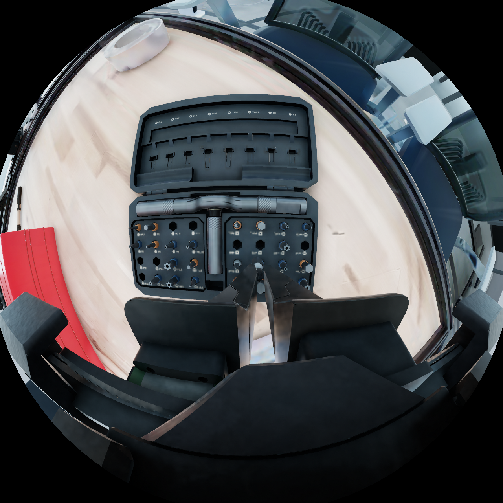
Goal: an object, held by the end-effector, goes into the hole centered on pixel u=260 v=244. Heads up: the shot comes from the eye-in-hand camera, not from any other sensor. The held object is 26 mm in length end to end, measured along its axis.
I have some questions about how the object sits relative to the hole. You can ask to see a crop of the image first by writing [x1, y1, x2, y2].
[200, 210, 300, 310]
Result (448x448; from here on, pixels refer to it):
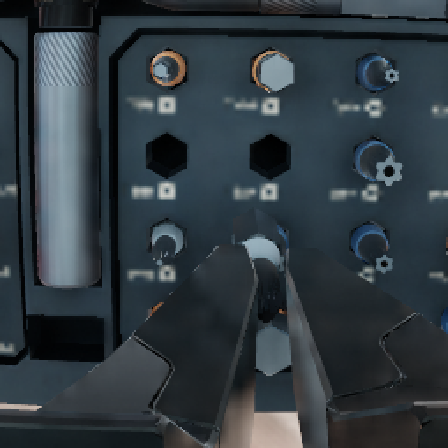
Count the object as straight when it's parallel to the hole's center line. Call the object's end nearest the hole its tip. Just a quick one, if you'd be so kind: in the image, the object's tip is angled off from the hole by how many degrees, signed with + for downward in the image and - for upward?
-11.8°
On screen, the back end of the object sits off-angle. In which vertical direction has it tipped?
Down
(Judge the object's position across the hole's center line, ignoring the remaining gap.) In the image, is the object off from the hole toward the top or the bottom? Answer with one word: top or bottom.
bottom
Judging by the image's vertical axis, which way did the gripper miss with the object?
Down
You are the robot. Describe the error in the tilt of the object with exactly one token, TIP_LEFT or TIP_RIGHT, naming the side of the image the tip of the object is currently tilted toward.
TIP_LEFT
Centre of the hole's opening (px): (270, 156)
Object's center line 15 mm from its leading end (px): (260, 275)
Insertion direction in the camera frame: [0.00, -0.16, 0.99]
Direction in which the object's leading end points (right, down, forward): [-0.03, -0.36, 0.93]
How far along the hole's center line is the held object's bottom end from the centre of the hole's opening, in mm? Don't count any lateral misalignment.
Unclear from nearly end-on: roughly 15 to 30 mm. A look from the side would settle it.
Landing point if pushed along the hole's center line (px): (250, 201)
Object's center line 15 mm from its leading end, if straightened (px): (256, 253)
